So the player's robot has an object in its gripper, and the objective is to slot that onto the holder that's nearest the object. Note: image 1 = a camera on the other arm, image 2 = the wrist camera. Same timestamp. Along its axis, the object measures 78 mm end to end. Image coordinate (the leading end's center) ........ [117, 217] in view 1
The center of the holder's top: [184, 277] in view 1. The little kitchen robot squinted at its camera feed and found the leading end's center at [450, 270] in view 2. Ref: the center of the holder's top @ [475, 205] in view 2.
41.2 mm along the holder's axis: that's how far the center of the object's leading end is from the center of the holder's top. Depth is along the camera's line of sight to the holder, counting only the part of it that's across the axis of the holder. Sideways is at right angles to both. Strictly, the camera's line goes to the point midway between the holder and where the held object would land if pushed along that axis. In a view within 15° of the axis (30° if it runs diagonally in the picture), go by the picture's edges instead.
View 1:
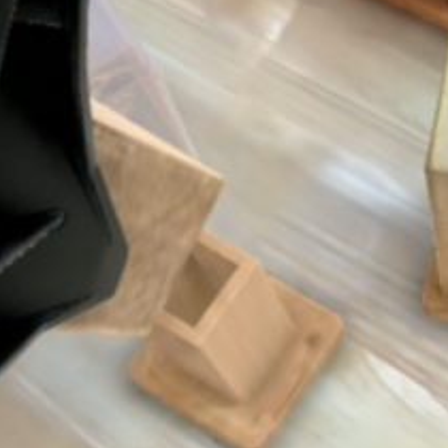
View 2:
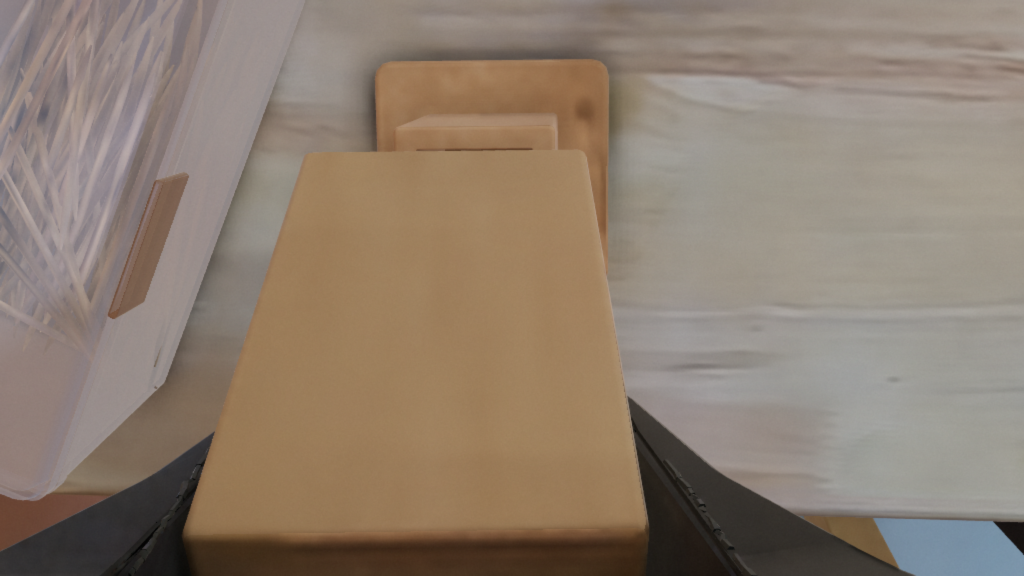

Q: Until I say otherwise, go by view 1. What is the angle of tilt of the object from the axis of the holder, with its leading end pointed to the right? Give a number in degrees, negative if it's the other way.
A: 19
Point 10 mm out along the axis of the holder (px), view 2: [470, 212]
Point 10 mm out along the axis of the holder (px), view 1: [173, 261]
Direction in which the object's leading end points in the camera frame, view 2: [-0.02, -0.54, 0.84]
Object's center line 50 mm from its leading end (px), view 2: [439, 489]
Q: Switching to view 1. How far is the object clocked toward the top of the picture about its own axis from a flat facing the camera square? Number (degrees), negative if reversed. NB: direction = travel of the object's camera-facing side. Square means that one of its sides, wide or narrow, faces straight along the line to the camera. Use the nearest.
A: -14
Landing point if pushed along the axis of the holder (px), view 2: [471, 231]
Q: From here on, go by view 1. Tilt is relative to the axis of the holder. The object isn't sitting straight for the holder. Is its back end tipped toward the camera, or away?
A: Toward
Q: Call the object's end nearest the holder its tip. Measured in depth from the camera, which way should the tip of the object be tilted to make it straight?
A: Toward the camera
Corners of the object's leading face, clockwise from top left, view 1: [86, 95], [228, 178], [148, 339], [14, 254]
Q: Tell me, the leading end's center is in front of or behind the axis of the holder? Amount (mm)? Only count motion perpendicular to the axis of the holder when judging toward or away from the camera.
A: In front, 1 mm
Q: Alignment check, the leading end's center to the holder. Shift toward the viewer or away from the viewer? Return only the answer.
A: Away
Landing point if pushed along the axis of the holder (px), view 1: [172, 290]
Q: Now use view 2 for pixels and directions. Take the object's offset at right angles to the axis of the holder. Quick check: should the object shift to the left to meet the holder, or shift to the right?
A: It should shift to the right.
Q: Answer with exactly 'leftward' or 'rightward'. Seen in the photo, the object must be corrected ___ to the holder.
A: rightward
